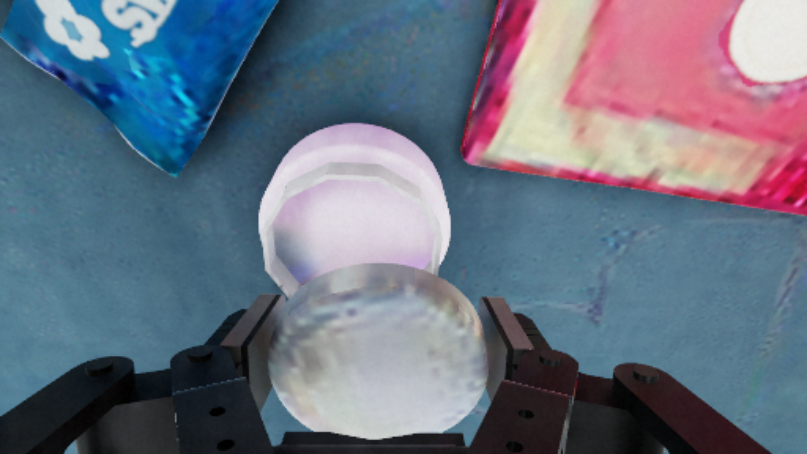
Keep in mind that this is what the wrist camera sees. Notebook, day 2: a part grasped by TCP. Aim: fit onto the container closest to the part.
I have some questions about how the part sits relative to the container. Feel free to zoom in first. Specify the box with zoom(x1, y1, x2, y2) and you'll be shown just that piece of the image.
zoom(170, 4, 620, 454)
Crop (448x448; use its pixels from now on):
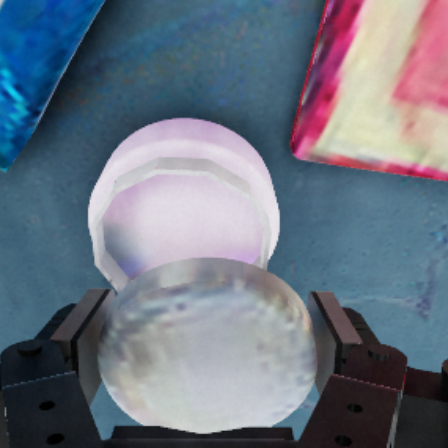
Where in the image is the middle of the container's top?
[181, 248]
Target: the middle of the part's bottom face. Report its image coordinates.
[209, 343]
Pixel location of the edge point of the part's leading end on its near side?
[216, 255]
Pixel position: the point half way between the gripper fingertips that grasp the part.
[211, 321]
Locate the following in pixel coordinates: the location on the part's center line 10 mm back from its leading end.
[208, 370]
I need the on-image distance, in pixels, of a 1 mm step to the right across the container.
3.4
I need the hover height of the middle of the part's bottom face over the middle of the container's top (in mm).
20.0
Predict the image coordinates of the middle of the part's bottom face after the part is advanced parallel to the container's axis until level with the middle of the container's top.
[210, 296]
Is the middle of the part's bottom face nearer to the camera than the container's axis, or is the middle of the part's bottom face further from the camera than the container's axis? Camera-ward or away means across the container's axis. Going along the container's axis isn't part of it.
Further
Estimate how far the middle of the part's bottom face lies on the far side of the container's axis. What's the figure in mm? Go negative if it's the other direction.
18.2
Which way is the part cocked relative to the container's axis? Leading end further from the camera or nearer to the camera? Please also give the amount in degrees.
3° further
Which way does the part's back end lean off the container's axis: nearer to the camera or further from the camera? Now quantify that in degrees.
3° nearer
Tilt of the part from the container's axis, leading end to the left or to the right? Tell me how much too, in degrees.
0°
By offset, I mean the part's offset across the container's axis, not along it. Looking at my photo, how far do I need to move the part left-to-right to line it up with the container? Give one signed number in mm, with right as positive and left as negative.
-9.8 mm
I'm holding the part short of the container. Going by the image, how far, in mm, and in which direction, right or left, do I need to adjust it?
9.8 mm, left
